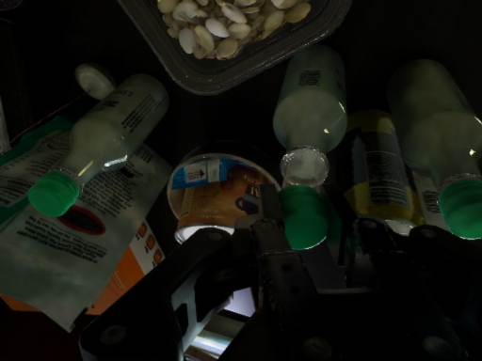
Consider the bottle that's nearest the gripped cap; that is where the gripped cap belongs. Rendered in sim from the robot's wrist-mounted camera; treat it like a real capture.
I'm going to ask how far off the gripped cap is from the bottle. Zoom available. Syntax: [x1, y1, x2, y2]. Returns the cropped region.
[220, 130, 330, 240]
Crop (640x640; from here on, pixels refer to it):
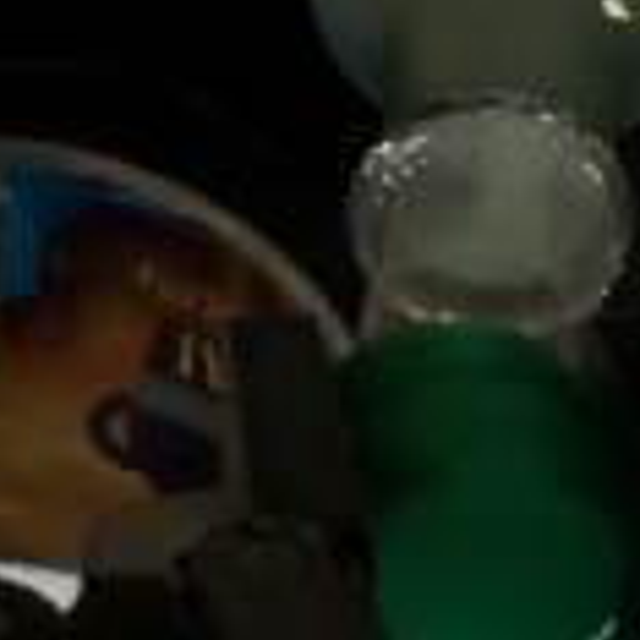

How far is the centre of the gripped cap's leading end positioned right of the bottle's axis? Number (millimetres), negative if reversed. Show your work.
Leading end at [439, 441], bottle at [476, 331]
Gap along the axis ≈ 14.1 mm
Pushed straight on, it lands at [453, 336]
Its miss has a component of 22.4 px left
Scale that way ≈ 11.44 px/mm
Offset = 22.4 / 11.44 = 2.0 mm
=> -2.0

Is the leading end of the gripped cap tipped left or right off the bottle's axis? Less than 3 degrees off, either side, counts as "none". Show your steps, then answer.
Leading end at [439, 441]
10 mm back along its center line: [458, 518]
If it were straight, that would be at [429, 523]
The difference has a component of 28.6 px right
At about 12.7 px/mm, that's 28.6 / 12.7 = 2.3 mm
Its rear end leans asin(2.3 / 10) = 13° that way, so its leading end points left
=> Left

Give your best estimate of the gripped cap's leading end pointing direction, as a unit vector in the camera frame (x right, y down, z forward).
[-0.03, -0.56, 0.83]
